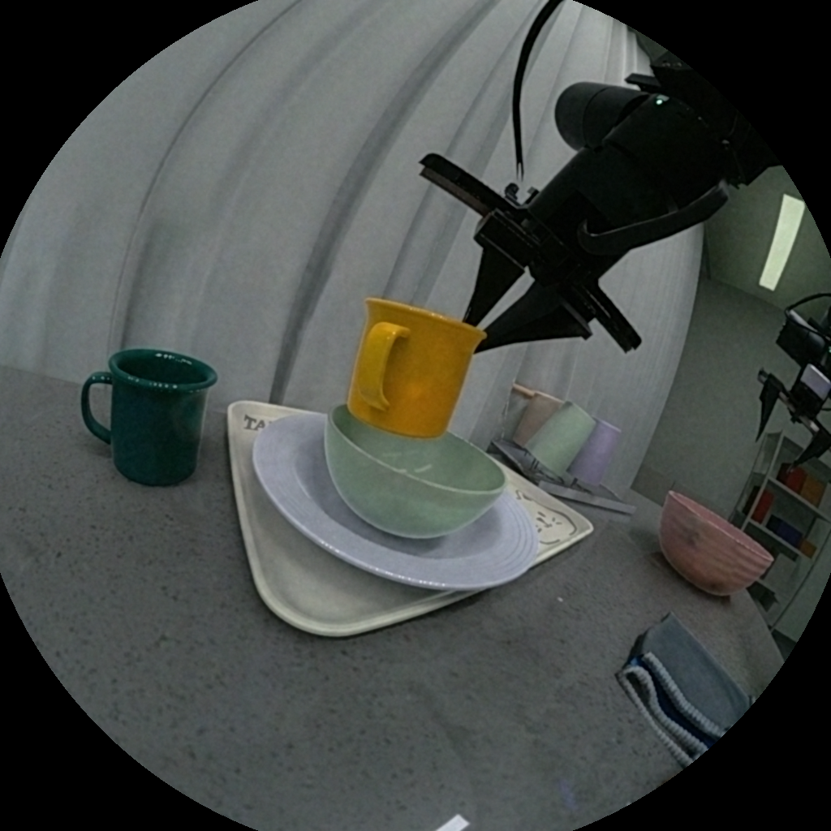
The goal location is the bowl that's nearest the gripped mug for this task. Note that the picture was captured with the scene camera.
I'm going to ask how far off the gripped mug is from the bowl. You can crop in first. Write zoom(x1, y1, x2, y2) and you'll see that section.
zoom(120, 200, 600, 680)
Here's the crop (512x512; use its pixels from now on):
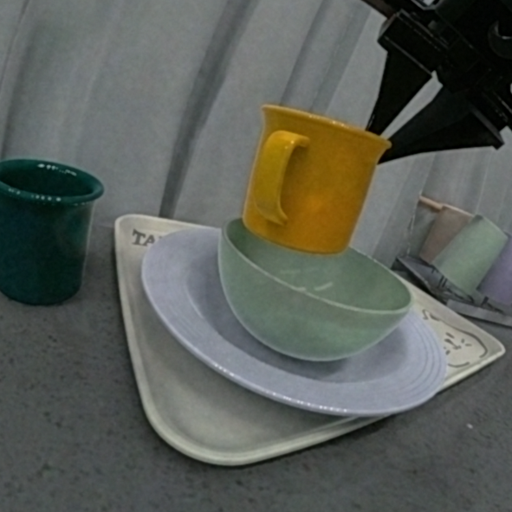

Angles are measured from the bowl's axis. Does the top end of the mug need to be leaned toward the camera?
No

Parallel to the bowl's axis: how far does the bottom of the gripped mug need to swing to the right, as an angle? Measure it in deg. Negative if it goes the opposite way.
-4.7

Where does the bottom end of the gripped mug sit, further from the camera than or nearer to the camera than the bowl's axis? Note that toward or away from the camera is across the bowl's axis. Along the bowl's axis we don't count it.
Nearer
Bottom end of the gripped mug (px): (295, 232)
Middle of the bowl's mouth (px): (321, 257)
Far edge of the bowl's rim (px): (325, 236)
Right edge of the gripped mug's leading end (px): (346, 248)
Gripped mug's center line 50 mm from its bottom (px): (317, 155)
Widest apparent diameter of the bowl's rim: 198 px
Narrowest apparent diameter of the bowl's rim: 58 px
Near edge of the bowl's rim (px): (313, 294)
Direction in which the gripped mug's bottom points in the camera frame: [-0.28, 0.92, 0.27]

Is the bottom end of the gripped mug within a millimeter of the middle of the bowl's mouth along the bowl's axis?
No
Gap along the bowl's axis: 12 mm
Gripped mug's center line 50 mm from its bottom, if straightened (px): (324, 158)
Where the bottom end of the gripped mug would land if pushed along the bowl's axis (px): (288, 249)
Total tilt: 6.0°
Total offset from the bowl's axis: 24 mm
